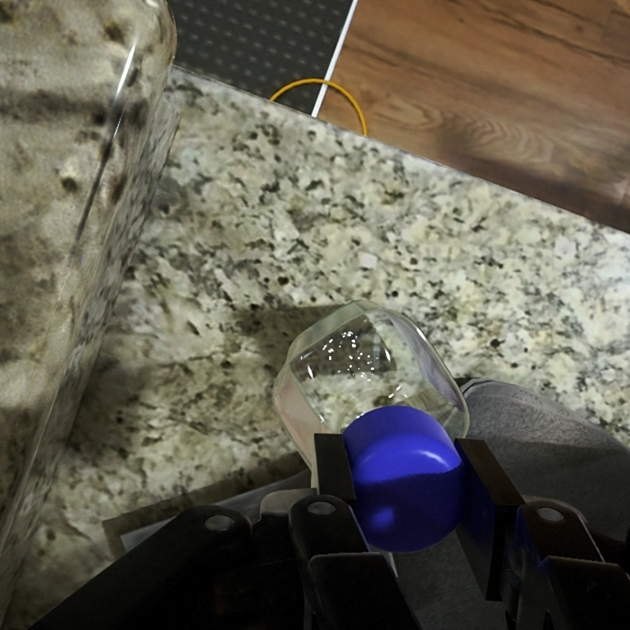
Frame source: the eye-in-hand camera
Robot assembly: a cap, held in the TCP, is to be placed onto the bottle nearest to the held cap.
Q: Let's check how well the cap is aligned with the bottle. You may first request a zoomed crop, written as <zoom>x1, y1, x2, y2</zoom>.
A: <zoom>300, 350, 530, 580</zoom>
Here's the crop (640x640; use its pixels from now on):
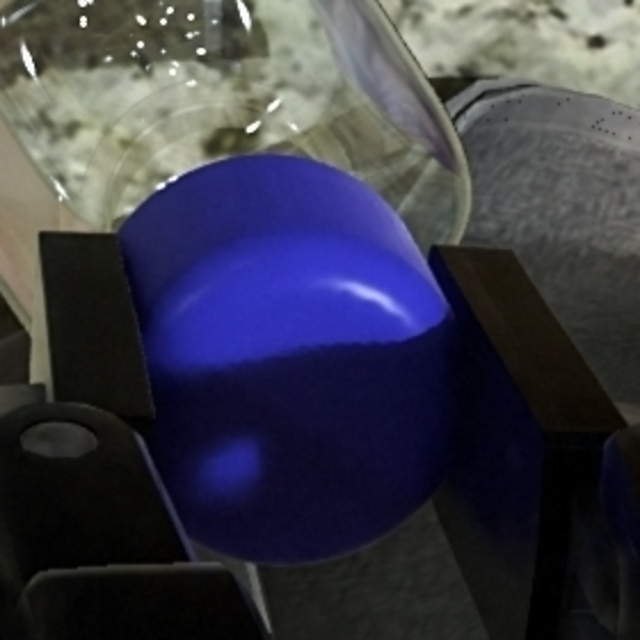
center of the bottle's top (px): (231, 248)
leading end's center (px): (258, 311)
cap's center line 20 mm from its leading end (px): (298, 422)
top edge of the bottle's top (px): (232, 126)
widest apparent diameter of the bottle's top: 246 px
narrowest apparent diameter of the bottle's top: 237 px
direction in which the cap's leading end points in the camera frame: [-0.05, -0.24, 0.97]

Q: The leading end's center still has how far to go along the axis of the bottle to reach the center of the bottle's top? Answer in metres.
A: Can't tell exactly when looking along the axis: probably 0.007 to 0.028 m. A side view would settle it.
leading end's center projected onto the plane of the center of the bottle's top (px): (235, 251)

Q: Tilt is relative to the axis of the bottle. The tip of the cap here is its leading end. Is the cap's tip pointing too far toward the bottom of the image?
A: No

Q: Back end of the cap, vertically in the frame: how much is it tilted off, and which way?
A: 10.7°, down

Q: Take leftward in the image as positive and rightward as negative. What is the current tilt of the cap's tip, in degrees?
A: 3.8°

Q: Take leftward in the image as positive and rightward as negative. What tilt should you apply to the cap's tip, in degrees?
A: -3.8°
